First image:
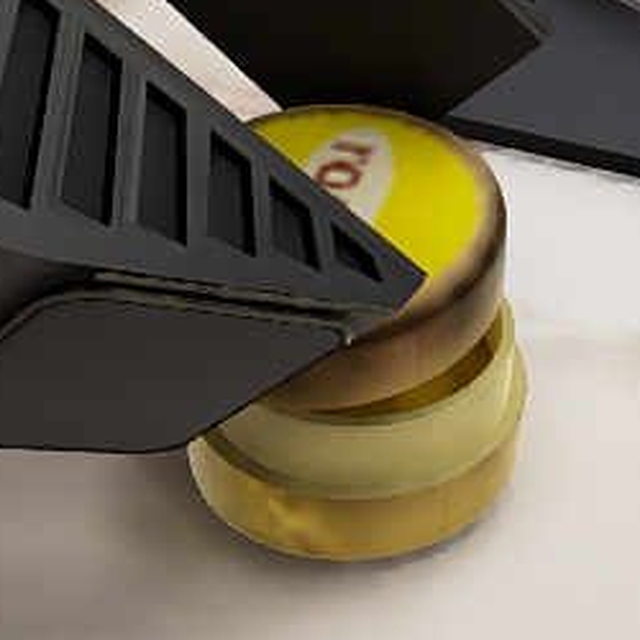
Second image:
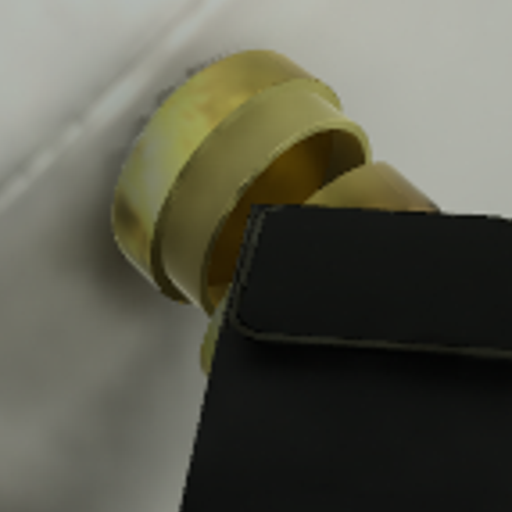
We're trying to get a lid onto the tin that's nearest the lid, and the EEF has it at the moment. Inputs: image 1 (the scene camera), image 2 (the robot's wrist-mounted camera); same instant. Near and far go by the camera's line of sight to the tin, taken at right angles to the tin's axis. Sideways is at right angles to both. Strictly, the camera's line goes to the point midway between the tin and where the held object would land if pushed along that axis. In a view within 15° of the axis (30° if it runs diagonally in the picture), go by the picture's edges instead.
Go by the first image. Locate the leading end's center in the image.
x=331, y=274

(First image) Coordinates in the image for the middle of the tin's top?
x=364, y=320

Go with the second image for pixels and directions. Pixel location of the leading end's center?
x=305, y=272

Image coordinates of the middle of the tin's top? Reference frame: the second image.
x=291, y=223

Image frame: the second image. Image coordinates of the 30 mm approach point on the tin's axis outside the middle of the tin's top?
x=502, y=400

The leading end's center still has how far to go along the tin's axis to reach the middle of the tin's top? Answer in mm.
5.0 mm

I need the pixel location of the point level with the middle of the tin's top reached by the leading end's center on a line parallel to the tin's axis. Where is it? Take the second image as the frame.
x=274, y=245

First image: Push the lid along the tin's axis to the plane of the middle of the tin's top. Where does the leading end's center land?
x=329, y=319

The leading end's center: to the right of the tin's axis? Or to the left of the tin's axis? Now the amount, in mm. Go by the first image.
3.0 mm left

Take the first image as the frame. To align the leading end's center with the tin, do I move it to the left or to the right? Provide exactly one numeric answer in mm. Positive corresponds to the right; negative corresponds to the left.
3.0

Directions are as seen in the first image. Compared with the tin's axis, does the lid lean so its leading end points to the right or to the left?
right

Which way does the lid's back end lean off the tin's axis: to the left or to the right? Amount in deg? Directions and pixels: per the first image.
4 degrees left

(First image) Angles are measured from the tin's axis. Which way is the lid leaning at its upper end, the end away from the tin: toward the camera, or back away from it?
Toward the camera

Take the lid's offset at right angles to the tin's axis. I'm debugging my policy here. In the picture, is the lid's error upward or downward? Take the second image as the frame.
Downward
